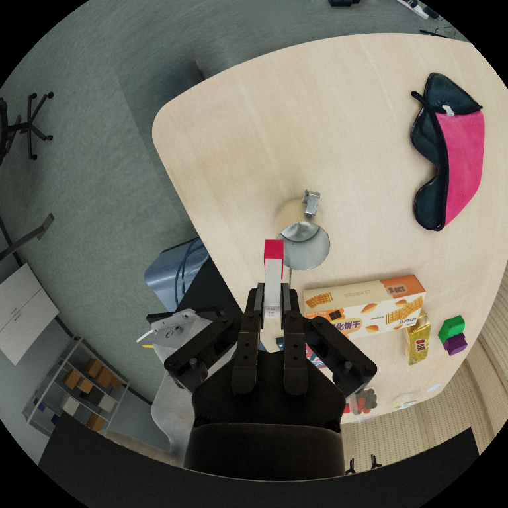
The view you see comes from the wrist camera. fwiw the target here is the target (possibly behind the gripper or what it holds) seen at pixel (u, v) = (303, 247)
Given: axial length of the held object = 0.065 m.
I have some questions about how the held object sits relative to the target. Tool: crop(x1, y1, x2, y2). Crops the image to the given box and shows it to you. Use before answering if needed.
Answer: crop(180, 180, 360, 360)
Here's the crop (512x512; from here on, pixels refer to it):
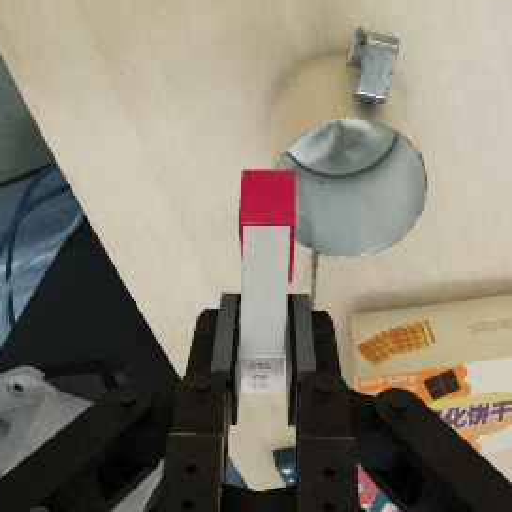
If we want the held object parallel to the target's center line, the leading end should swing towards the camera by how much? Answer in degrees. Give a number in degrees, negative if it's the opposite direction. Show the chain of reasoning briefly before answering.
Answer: If it were straight, the held object would be seen about 29° from end-on
It's seen about 53° from end-on
Its tail end leans 53 - 29 = 24° further from the camera, so its leading end points nearer to the camera
Answer: -24
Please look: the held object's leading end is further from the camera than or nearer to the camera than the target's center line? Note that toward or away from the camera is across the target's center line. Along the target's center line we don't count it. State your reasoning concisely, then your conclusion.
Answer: Leading end at (268, 203), target at (350, 192)
Gap along the axis ≈ 21.2 mm
Pushed straight in, it lands at (271, 177)
Its miss has a component of 18.3 px nearer to the camera
Scale that way ≈ 2.29 px/mm
Offset = 18.3 / 2.29 = 8.0 mm
Answer: Nearer
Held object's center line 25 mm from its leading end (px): (266, 264)
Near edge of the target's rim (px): (349, 119)
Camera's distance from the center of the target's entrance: 23.4 cm
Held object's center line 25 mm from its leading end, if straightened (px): (265, 241)
